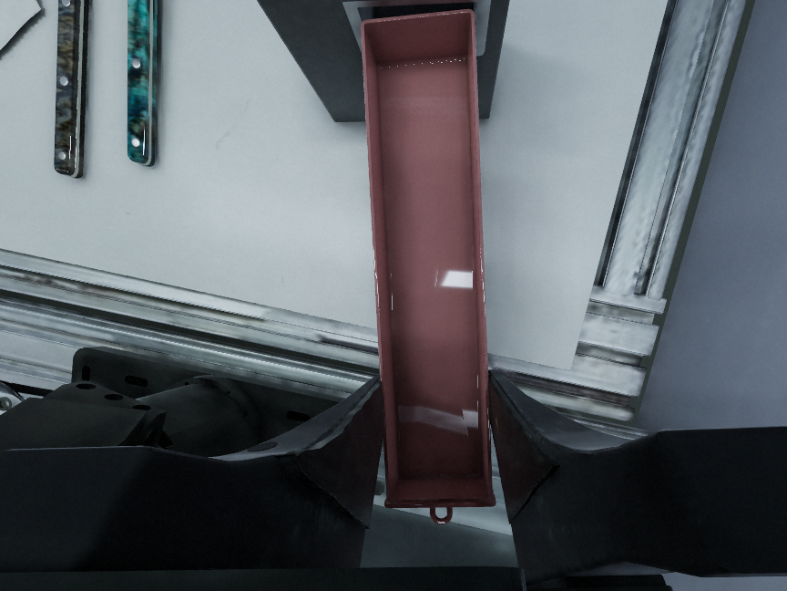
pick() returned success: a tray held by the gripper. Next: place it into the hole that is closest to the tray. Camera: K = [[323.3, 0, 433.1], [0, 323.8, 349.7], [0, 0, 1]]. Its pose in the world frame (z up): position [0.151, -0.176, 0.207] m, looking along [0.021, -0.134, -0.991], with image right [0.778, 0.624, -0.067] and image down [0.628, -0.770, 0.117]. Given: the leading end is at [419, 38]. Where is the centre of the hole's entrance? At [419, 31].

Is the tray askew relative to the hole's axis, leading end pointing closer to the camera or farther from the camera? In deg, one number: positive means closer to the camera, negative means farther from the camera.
-4
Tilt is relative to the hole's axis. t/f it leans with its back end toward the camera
true
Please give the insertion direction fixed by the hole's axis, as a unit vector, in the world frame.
[-0.61, 0.79, 0.00]
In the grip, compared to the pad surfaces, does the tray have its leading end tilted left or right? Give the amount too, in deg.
0°
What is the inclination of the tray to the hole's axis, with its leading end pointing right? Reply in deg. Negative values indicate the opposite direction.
-3
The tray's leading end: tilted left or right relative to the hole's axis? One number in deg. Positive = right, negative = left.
-3
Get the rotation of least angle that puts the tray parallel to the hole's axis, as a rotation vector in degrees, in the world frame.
[3, 2, -4]
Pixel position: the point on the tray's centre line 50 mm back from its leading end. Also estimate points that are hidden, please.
[424, 156]
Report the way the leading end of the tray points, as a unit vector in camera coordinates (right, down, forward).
[-0.05, -1.00, -0.05]
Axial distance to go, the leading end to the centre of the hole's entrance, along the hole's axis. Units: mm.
2.8 mm
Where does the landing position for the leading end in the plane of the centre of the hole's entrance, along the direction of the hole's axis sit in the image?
[419, 31]
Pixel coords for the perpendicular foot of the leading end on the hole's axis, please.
[419, 38]
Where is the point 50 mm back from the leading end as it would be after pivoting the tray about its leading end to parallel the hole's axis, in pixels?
[418, 160]
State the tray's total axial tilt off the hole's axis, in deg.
5°
